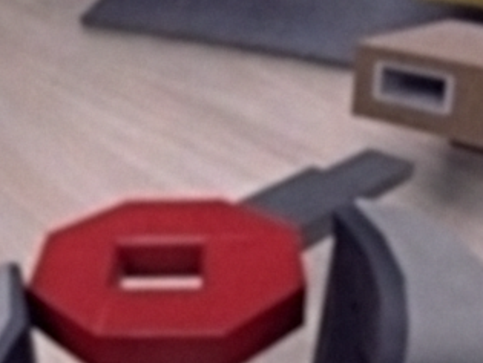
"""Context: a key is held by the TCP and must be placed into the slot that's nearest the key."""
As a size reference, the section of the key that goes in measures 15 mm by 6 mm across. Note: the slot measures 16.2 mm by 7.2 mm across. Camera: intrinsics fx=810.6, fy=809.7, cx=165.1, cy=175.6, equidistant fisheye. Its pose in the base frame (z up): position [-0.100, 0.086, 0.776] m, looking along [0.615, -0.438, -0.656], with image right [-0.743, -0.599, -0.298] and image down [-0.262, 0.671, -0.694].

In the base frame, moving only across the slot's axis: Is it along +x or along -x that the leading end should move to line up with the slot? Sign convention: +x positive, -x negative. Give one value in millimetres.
2.3
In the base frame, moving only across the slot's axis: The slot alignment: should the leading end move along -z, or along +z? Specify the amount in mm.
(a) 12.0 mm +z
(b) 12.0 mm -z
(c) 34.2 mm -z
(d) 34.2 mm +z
a
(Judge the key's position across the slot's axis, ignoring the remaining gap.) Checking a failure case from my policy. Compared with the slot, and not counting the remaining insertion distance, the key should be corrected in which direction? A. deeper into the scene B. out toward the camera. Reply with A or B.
B
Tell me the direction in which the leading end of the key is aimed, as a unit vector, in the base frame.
[-0.11, -0.91, -0.40]
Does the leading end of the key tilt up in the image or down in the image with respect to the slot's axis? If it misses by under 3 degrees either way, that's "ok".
ok
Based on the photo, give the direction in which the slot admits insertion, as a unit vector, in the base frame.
[0.00, -0.87, -0.49]
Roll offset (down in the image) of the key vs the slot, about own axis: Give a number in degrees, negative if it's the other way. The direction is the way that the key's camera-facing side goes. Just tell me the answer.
0
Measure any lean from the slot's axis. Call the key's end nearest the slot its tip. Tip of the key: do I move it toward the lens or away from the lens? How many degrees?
Away from the lens, 8°
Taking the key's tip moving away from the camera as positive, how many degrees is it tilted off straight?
-8°
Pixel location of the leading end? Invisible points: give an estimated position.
(397, 159)
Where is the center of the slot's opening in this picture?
(412, 87)
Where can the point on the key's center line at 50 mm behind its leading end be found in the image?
(233, 245)
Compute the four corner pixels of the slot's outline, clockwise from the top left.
(381, 64), (448, 78), (444, 111), (378, 96)
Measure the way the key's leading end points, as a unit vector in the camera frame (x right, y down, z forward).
[0.74, -0.30, 0.59]
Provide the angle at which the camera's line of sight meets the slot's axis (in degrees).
27 degrees
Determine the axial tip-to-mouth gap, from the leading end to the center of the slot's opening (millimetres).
8.3 mm
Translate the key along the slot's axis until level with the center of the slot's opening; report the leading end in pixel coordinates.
(413, 150)
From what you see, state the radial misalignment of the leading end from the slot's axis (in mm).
14.0 mm
